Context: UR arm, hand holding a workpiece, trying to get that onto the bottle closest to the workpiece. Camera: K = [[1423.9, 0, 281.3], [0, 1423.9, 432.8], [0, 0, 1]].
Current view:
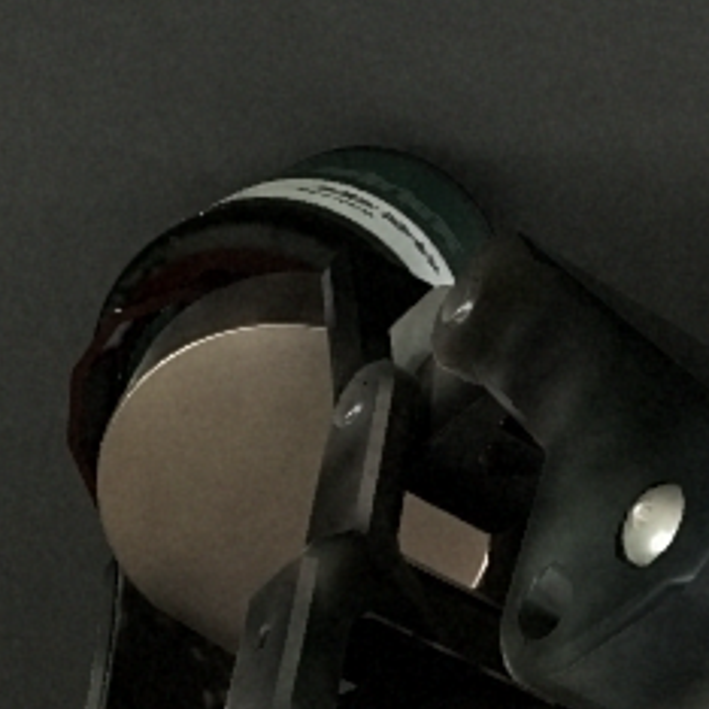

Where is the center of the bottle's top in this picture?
(204, 437)
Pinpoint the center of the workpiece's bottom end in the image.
(309, 445)
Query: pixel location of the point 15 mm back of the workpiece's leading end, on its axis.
(296, 497)
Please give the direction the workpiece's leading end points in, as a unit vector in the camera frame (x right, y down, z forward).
[0.14, -0.46, 0.88]
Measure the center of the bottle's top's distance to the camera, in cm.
22.6 cm
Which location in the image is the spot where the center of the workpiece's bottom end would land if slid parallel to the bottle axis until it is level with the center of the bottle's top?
(331, 419)
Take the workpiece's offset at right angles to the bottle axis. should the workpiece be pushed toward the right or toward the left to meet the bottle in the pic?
toward the left
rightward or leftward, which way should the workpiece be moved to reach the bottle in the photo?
leftward
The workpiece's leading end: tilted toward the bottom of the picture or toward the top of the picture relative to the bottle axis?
up
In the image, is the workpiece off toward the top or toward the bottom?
Top
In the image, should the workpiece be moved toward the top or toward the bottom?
Bottom
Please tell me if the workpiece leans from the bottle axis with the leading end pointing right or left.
left
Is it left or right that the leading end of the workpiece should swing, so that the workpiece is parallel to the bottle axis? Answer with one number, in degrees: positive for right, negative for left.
9
